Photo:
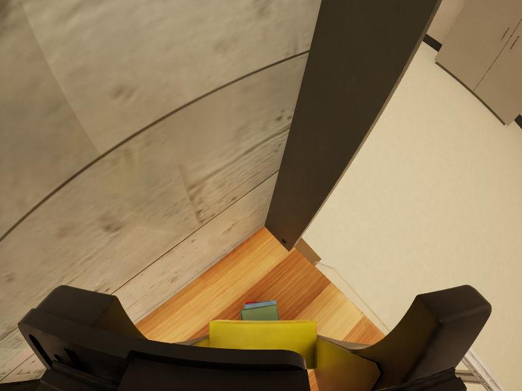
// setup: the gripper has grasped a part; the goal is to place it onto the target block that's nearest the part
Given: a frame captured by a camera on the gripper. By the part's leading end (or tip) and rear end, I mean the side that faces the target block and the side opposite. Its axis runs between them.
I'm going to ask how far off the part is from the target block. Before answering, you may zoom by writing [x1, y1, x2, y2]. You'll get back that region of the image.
[180, 241, 330, 391]
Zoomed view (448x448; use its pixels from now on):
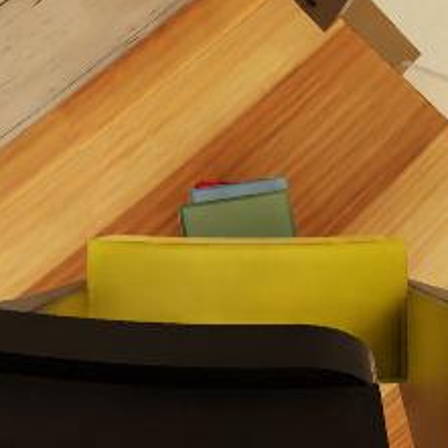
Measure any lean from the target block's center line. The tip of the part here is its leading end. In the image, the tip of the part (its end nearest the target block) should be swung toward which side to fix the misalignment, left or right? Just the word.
left
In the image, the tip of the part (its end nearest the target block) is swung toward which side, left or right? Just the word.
right
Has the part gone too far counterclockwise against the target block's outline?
No
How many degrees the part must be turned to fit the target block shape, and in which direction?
10° counterclockwise
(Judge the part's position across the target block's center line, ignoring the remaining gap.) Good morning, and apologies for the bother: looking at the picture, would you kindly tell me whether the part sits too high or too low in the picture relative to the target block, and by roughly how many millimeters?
Too low, by 10.9 mm
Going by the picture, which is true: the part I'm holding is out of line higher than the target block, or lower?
lower
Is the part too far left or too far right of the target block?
left
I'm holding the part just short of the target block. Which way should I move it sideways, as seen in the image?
Right.
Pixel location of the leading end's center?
(245, 300)
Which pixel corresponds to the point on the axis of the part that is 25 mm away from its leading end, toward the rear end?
(247, 316)
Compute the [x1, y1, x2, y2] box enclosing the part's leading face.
[108, 234, 382, 356]
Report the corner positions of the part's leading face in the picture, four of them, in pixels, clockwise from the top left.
(110, 234), (380, 234), (382, 356), (108, 356)
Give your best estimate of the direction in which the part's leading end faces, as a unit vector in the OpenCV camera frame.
[-0.01, 0.43, 0.90]
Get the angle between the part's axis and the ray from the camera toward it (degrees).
7°
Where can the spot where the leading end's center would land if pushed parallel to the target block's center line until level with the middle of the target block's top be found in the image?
(235, 291)
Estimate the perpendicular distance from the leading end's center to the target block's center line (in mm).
11.1 mm
